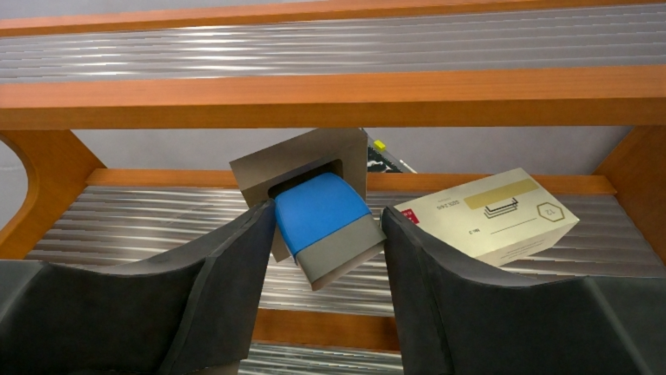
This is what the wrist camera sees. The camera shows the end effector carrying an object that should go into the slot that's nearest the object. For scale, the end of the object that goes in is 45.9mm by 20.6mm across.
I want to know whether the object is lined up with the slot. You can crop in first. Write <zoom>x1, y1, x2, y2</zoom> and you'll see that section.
<zoom>200, 120, 400, 320</zoom>
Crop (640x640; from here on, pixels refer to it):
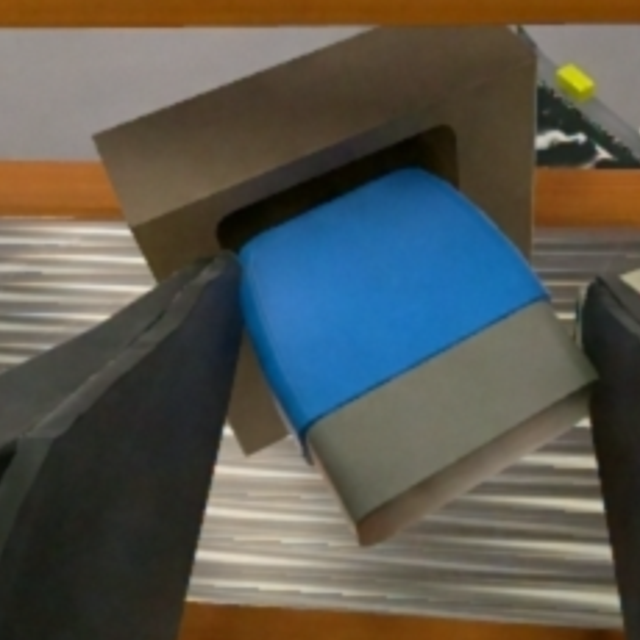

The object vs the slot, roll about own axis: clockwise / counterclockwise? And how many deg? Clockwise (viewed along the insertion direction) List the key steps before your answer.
Across its leading end, its midline runs from [238, 270] to [418, 184]
Matched to the slot, that would run from [238, 269] to [418, 184]
So it's rolled about 0°
Answer: 0°

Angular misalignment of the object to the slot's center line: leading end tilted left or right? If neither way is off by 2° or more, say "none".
none

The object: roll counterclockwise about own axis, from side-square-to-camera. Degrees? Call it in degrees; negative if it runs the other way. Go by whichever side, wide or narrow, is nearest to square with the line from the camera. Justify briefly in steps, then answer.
Across its leading end, its midline runs from [238, 270] to [418, 184]
Square to the camera, that would run from [244, 279] to [416, 172]
So it's rolled about 12° clockwise
Answer: -12

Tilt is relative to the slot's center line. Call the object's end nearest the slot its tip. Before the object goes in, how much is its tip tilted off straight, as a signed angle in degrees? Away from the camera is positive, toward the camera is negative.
-9°

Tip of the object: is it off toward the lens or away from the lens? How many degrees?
Toward the lens, 9°

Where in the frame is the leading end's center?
[331, 225]

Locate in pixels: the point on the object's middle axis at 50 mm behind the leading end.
[479, 457]

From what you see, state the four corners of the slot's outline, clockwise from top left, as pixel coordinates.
[209, 220], [454, 117], [460, 198], [239, 296]

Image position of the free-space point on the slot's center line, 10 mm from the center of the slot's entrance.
[369, 244]

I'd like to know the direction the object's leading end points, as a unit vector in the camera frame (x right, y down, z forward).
[-0.51, -0.72, 0.48]

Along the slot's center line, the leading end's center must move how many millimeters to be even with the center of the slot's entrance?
1.8 mm
